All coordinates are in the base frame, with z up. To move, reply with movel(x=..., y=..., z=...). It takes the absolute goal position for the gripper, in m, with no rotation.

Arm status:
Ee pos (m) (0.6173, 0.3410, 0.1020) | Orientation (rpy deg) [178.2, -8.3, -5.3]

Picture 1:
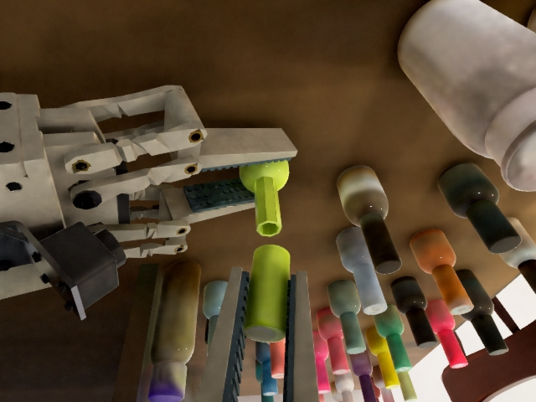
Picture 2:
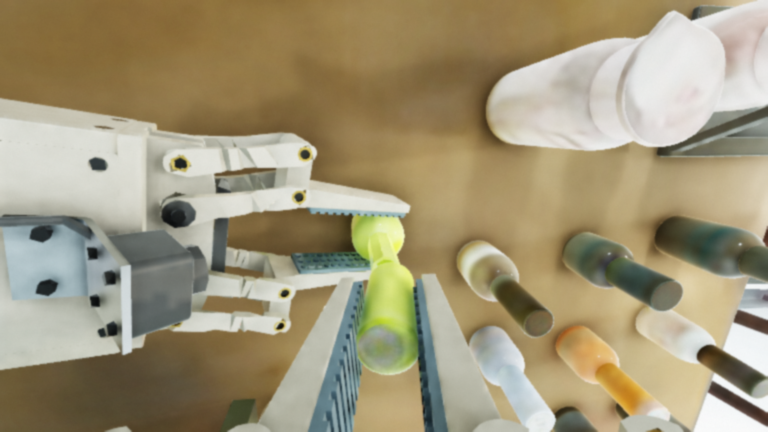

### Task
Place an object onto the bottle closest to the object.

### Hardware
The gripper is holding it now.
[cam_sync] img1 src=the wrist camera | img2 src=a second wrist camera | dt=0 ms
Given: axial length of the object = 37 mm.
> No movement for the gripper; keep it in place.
movel(x=0.6173, y=0.3410, z=0.1020)

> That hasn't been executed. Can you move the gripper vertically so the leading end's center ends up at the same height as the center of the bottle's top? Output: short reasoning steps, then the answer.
Now at (0.6173, 0.3410, 0.1020)
Move by (0.0000, 0.0000, -0.0180)
x: 0.6173 + 0.0000 = 0.6173
y: 0.3410 + 0.0000 = 0.3410
z: 0.1020 - 0.0180 = 0.0840
Answer: movel(x=0.6173, y=0.3410, z=0.0840)
